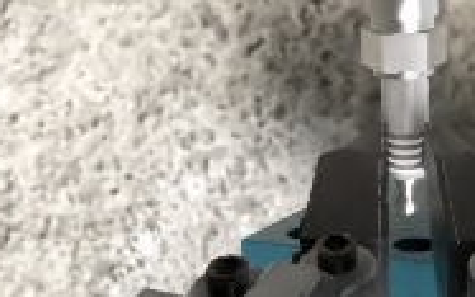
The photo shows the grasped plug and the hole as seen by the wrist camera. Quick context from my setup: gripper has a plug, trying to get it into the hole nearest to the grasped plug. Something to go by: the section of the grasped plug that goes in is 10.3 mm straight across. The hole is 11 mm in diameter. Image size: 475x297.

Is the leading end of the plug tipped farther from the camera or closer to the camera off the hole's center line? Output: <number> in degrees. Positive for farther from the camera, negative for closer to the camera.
12.8

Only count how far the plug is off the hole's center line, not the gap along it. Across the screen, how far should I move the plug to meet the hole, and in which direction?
1.6 mm to the right

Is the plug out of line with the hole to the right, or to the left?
left
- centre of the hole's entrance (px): (415, 244)
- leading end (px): (407, 208)
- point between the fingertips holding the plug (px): (404, 125)
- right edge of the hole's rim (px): (438, 244)
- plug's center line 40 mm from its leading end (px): (403, 45)
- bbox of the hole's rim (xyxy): [392, 237, 438, 252]
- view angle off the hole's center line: 71.0°
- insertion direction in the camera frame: [0.03, 0.99, 0.11]
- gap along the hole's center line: 9.1 mm
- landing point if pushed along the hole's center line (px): (408, 244)
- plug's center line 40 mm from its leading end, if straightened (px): (402, 41)
